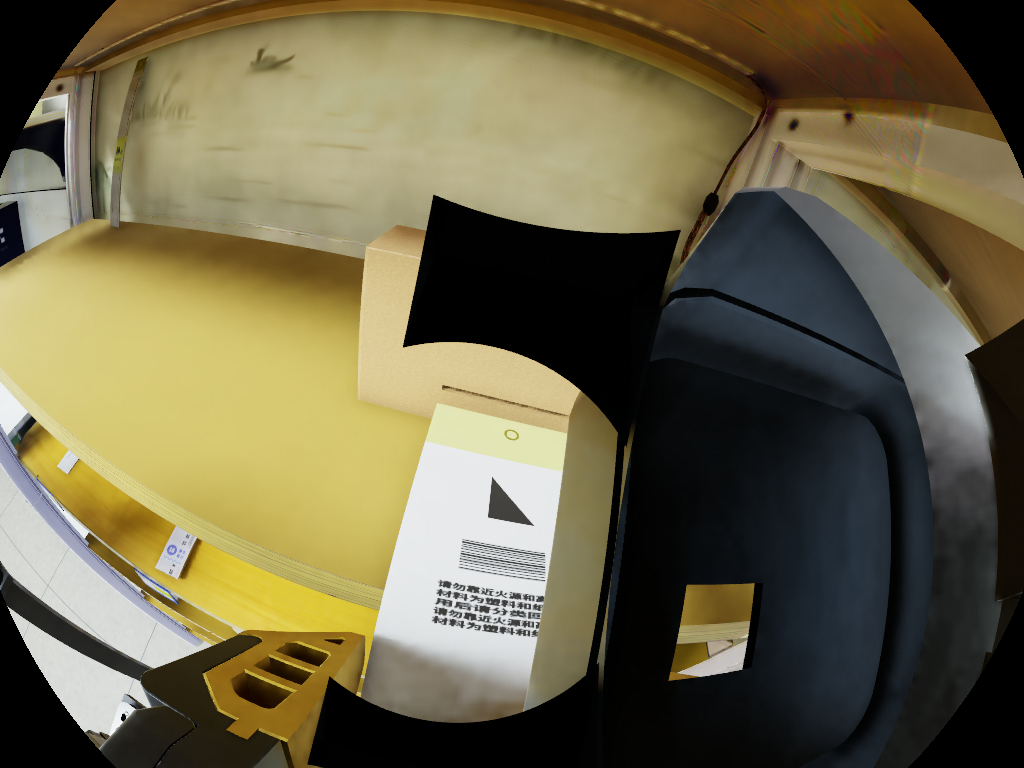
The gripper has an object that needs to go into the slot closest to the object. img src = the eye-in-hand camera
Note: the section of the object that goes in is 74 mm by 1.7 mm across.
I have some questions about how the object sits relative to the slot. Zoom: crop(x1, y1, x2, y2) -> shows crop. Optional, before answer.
crop(320, 290, 790, 760)
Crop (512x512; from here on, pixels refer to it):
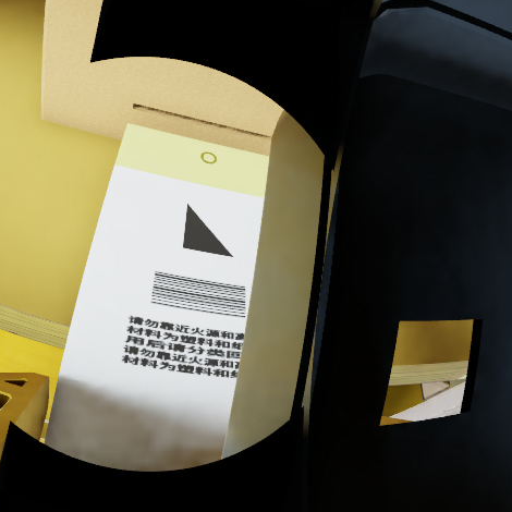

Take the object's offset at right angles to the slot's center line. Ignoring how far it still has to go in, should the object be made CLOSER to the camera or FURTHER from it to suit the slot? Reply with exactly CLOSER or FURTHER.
FURTHER

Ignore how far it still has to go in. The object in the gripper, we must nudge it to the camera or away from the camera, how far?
Away from the camera, 2.6 mm.

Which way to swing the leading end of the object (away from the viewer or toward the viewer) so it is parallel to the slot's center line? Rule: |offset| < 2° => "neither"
neither

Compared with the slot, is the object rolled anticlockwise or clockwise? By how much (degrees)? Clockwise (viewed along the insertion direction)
Clockwise, 0.4°
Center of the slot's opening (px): (210, 125)
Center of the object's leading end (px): (209, 143)
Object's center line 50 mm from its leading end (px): (202, 237)
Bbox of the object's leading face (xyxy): [132, 124, 282, 160]
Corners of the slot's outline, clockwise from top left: (133, 103), (286, 140), (284, 145), (132, 108)
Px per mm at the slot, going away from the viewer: 1.6
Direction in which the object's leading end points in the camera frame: [0.05, -0.60, 0.80]
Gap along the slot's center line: 16.0 mm
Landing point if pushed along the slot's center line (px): (211, 120)
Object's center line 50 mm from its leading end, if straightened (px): (202, 235)
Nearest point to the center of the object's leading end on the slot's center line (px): (209, 147)
